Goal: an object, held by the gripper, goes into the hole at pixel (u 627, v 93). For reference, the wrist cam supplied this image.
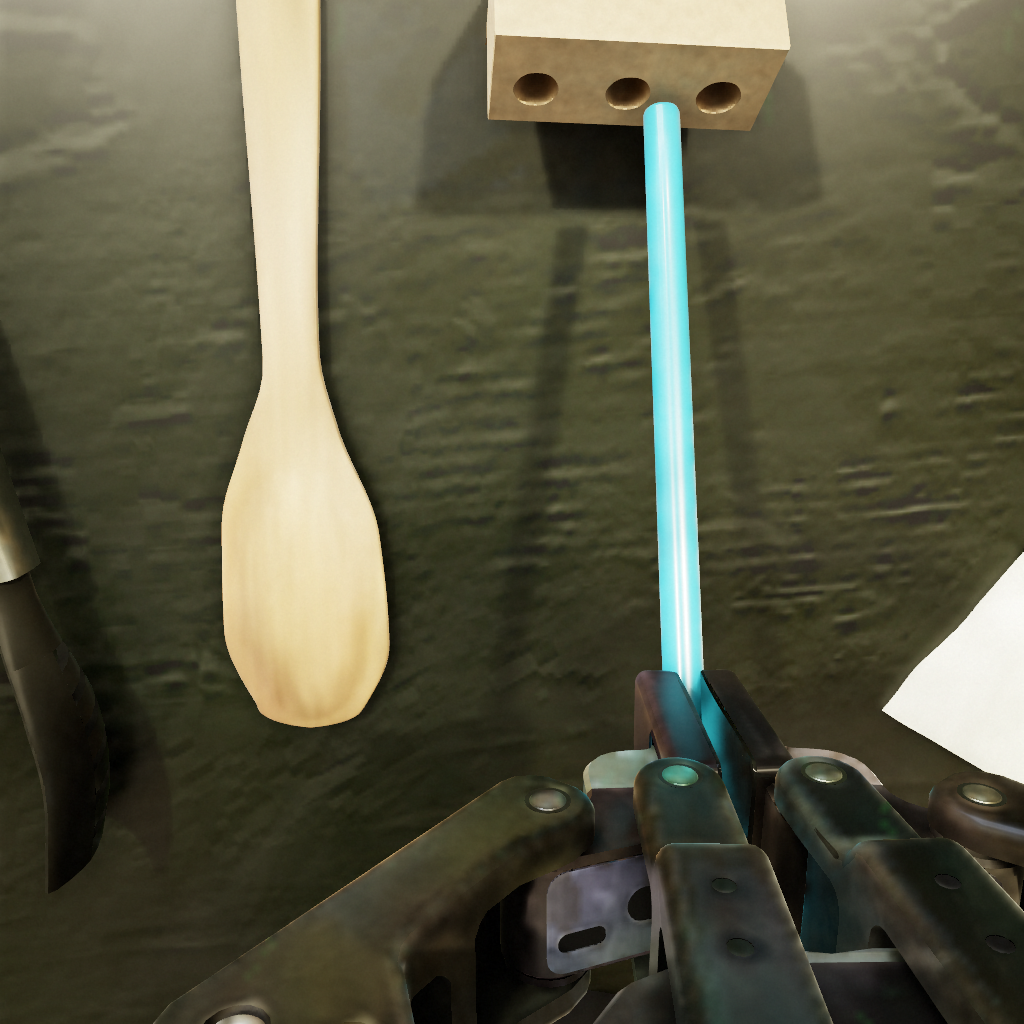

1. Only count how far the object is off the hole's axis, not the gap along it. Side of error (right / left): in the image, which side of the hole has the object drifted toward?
Right
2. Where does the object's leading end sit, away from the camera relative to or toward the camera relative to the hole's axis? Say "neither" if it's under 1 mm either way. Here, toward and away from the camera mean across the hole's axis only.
Away
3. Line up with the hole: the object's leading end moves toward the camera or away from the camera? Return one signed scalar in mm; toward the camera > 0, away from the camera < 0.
3.4
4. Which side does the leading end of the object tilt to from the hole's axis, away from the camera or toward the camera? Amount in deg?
Toward, 5.9°
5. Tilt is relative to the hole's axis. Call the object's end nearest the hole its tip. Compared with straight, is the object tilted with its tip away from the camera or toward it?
It's tilted with its tip toward the camera.
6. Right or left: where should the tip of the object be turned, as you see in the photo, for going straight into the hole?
left
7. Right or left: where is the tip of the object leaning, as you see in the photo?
right
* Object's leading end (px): (661, 110)
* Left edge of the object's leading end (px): (642, 112)
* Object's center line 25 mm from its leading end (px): (665, 225)
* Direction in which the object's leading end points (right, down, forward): [-0.01, -0.98, 0.18]
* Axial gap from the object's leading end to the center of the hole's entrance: 2.2 mm
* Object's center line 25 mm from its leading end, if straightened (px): (669, 218)
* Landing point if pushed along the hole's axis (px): (660, 101)
